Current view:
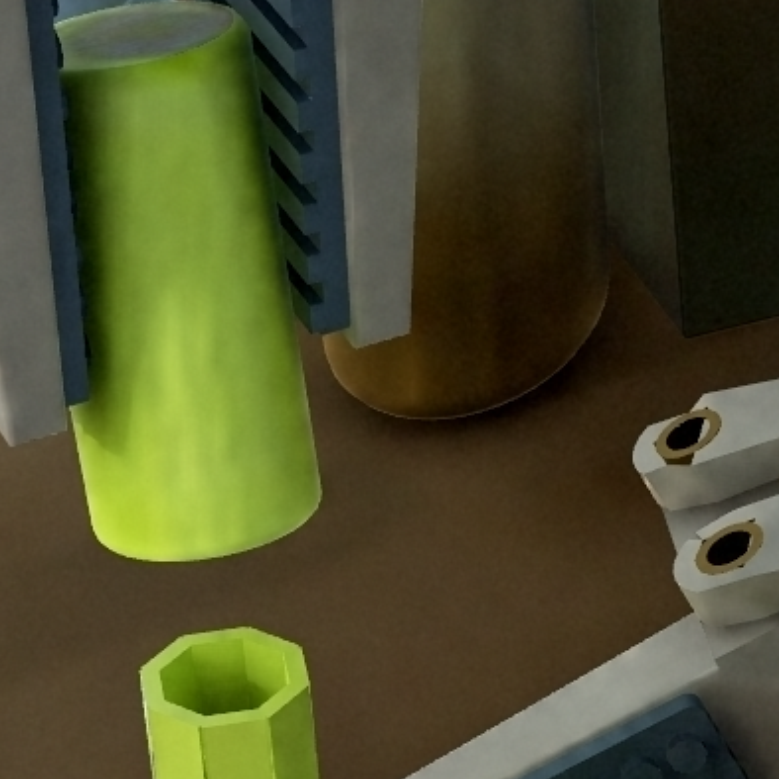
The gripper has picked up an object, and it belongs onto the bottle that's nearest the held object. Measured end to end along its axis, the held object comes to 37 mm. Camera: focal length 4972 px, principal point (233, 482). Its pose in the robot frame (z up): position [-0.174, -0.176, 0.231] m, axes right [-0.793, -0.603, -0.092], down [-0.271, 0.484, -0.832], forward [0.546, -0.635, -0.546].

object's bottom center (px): (209, 519)
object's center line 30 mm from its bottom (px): (141, 125)
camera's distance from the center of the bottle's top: 36.6 cm
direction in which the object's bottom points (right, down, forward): [0.16, 0.92, 0.36]
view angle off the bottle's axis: 55°
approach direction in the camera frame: [0.09, 0.83, 0.55]
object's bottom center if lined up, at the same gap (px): (206, 524)
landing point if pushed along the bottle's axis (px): (226, 671)
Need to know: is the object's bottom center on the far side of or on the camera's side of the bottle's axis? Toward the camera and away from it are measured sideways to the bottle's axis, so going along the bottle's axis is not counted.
far side
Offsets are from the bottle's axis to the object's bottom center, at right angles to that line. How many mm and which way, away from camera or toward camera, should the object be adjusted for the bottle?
0.6 mm toward the camera.
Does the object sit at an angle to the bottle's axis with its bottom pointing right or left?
right
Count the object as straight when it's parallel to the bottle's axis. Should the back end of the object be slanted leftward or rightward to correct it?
It should be slanted rightward.
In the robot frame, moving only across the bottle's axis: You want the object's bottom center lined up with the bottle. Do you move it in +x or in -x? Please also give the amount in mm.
-x, 0.3 mm
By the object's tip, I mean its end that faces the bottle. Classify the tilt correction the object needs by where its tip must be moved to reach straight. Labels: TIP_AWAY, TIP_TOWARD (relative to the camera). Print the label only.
TIP_AWAY
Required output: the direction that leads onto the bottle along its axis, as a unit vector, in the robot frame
[0.00, 0.00, -1.00]
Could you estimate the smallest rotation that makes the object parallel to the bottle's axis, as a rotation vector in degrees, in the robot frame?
[-7, -10, 0]
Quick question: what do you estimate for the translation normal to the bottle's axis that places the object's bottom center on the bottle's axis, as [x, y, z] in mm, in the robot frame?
[-0.3, 0.6, 0.0]
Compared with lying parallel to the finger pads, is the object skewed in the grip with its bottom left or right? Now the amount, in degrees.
0°
